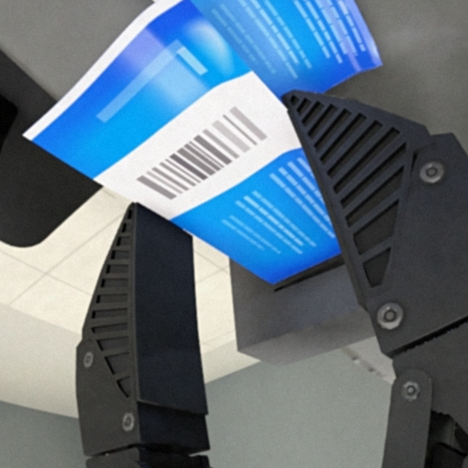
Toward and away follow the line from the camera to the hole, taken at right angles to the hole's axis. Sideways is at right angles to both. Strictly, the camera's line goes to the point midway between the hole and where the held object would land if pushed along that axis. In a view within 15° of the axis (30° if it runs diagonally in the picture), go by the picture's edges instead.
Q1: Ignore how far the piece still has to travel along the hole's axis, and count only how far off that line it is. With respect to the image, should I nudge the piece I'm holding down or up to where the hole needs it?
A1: down

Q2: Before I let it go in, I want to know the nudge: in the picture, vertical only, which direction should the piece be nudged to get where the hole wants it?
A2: Down

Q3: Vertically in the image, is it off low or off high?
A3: High

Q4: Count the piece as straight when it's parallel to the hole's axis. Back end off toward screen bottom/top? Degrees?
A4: Toward screen bottom, 3°

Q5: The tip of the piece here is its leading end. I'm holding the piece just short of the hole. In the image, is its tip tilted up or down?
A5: Up

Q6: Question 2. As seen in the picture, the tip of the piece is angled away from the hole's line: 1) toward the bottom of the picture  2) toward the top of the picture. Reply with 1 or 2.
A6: 2
